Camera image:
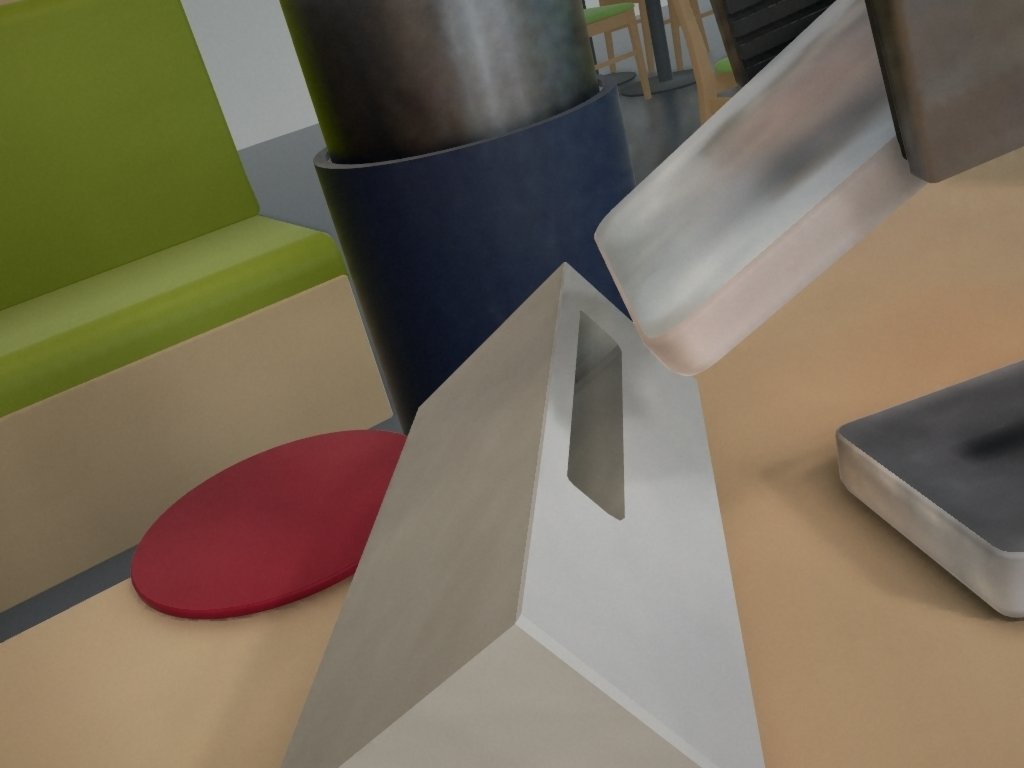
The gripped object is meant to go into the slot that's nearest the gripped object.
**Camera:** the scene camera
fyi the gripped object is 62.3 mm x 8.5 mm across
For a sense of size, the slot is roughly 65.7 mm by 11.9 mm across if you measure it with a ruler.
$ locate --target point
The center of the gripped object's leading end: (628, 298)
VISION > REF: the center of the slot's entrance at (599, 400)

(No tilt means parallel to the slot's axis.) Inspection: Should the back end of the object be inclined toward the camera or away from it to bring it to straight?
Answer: The back end should be inclined 8° toward the camera.
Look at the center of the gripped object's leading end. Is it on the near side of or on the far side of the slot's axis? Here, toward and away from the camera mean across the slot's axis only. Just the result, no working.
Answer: near side
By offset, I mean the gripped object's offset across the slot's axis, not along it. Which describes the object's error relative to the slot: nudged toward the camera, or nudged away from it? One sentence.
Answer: It's nudged toward the camera.
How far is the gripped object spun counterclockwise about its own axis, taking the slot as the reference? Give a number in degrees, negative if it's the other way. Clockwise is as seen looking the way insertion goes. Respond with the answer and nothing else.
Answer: 5
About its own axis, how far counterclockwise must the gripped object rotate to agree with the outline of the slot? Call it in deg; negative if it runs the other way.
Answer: -5
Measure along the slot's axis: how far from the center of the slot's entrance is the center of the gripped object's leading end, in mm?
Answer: 18.1 mm
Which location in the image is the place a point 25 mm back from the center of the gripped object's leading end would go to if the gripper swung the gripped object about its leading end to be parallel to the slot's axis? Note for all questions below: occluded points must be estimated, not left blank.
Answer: (744, 188)
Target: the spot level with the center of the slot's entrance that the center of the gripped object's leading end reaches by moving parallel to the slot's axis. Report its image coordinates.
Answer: (552, 369)
